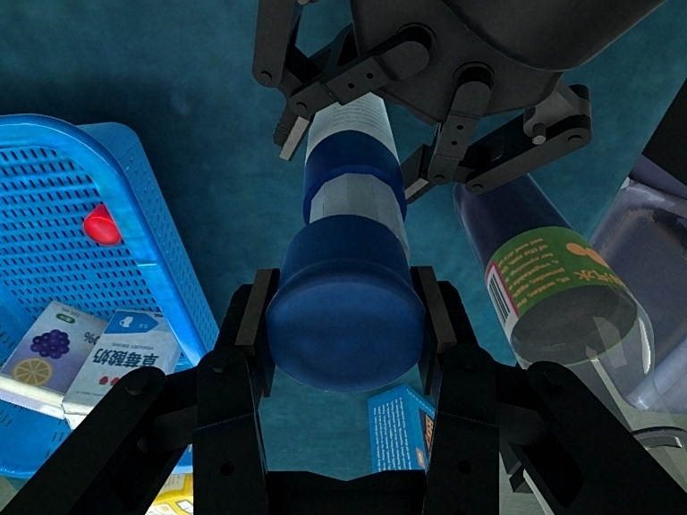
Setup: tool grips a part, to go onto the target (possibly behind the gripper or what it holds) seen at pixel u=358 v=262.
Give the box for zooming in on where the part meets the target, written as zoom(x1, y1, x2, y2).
zoom(200, 130, 430, 360)
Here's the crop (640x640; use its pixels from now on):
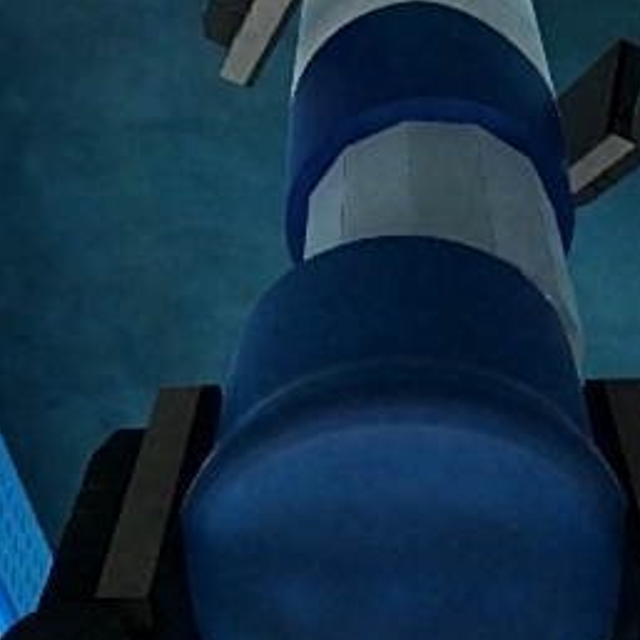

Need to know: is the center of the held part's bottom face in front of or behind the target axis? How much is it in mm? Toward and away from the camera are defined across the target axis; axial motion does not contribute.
0 mm

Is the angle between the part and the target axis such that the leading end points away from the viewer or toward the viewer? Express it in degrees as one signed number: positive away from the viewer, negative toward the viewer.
4.3

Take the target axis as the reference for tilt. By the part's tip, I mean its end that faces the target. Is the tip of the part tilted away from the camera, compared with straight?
Yes

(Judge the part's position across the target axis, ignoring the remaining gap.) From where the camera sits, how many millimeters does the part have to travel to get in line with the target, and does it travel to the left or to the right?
5 mm, to the right

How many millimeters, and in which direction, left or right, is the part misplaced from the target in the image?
5 mm, left
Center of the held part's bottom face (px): [403, 385]
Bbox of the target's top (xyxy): [294, 246, 585, 472]
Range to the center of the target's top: 15.3 cm
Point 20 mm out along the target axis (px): [445, 472]
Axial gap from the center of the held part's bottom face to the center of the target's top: 4 mm
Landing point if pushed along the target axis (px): [402, 368]
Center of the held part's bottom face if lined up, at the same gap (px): [439, 385]
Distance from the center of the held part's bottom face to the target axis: 5 mm
